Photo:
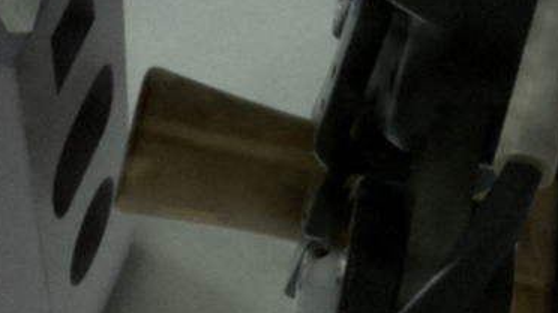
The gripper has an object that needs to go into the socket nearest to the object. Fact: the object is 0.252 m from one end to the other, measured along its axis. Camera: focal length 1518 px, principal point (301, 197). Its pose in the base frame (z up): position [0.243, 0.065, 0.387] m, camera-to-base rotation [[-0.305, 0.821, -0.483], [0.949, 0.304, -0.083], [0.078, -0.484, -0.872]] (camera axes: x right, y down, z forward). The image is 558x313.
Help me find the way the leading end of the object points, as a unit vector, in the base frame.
[0.17, -0.97, 0.17]
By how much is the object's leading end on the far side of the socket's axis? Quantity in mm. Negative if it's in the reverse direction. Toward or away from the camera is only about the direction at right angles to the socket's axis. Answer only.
2.4
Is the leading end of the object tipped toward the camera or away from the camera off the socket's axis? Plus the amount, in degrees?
toward, 13°
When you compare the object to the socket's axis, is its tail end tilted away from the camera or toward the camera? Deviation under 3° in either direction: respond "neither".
away
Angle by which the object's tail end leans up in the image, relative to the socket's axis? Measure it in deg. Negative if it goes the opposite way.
4
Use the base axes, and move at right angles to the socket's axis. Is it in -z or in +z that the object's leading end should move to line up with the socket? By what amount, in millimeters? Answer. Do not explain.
+z, 0.3 mm
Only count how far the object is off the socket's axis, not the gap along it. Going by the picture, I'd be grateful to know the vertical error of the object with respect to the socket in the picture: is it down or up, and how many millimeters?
Up, 3.8 mm
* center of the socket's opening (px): (84, 141)
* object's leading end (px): (129, 137)
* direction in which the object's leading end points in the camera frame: [-0.96, -0.24, -0.14]
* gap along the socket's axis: 8.9 mm
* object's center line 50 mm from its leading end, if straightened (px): (342, 205)
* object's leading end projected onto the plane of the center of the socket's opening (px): (91, 125)
